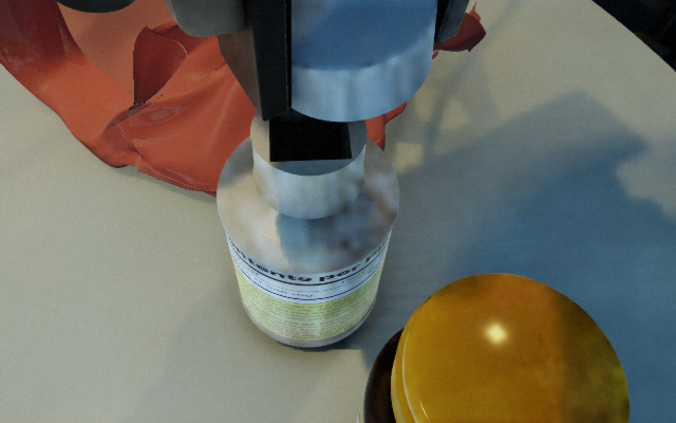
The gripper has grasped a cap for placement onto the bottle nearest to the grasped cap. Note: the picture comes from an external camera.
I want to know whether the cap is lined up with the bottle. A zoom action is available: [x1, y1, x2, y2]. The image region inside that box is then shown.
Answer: [240, 0, 540, 300]
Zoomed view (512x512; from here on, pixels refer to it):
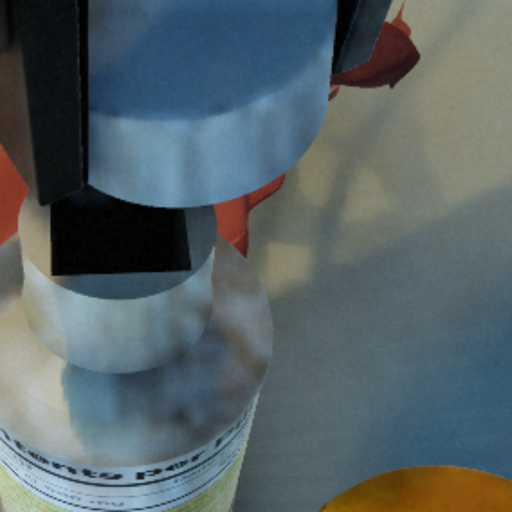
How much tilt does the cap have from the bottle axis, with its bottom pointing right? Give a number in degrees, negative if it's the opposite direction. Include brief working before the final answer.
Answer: Bottom at (184, 93)
10 mm back along its center line: (178, 36)
If it were straight, that would be at (189, 30)
The difference has a component of 10.1 px left
At about 7.77 px/mm, that's 10.1 / 7.77 = 1.3 mm
Its top leans asin(1.3 / 10) = 7° that way, so its bottom points right
Answer: 7
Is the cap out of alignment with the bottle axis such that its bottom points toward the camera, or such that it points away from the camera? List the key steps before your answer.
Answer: If it were straight, the cap would be seen about 51° from end-on
It's seen about 45° from end-on
Its top leans 51 - 45 = 6° toward the camera, so its bottom points away from the camera
Answer: Away
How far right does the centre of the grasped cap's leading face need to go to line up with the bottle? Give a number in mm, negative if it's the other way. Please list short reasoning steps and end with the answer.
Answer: Bottom at (184, 93), bottle at (118, 221)
Gap along the axis ≈ 21.7 mm
Pushed straight on, it lands at (175, 203)
Its miss has a component of 56.8 px right
Scale that way ≈ 6.37 px/mm
Offset = 56.8 / 6.37 = 8.9 mm
Answer: -8.9
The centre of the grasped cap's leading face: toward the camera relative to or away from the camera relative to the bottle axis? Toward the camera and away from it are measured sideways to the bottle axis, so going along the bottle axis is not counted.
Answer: Away
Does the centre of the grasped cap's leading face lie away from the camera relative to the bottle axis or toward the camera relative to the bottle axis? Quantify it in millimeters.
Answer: Away, 4.3 mm
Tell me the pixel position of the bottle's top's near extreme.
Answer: (113, 300)
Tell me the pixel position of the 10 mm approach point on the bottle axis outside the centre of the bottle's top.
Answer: (118, 174)
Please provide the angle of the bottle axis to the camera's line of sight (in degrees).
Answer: 43°
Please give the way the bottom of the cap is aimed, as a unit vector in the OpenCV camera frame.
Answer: [0.09, 0.47, 0.88]
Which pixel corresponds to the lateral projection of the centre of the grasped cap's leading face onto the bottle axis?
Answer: (118, 111)
